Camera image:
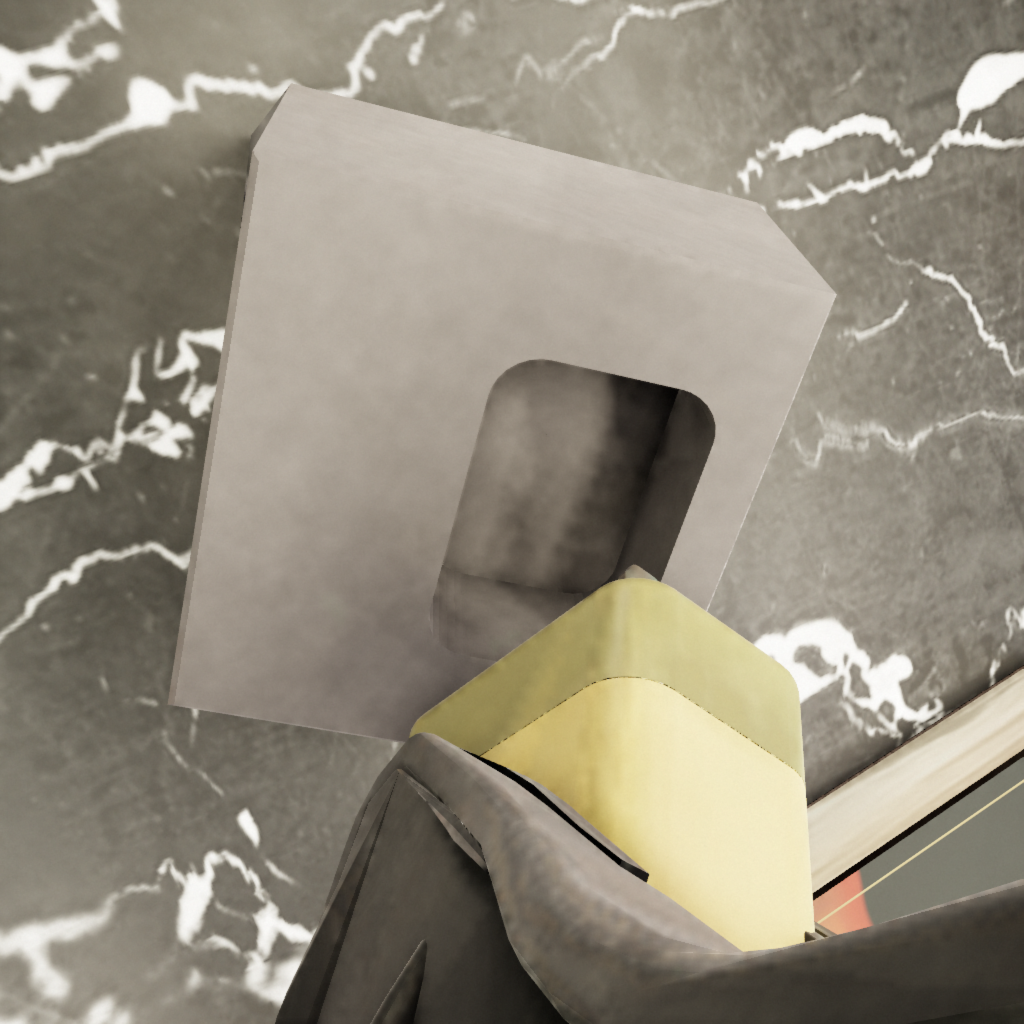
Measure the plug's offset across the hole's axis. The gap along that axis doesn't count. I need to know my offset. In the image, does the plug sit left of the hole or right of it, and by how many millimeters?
Right of it, 3 mm
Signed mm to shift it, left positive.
3 mm
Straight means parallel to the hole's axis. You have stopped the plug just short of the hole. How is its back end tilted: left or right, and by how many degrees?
Left, 13°
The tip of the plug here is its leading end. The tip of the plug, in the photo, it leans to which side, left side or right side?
right
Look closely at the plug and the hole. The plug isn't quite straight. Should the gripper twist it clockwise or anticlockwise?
anticlockwise
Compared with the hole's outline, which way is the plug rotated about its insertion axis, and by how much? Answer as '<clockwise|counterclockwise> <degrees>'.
clockwise 25
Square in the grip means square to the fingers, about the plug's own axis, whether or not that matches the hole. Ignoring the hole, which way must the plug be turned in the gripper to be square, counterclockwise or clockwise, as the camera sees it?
It must be turned counterclockwise in the gripper.
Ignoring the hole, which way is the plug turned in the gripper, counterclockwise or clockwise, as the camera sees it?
It's turned clockwise in the gripper.
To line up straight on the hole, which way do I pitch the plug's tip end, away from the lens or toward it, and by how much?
Away from the lens, 11°
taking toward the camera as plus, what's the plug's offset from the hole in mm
-7 mm
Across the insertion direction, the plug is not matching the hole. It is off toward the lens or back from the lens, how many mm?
Back from the lens, 7 mm.
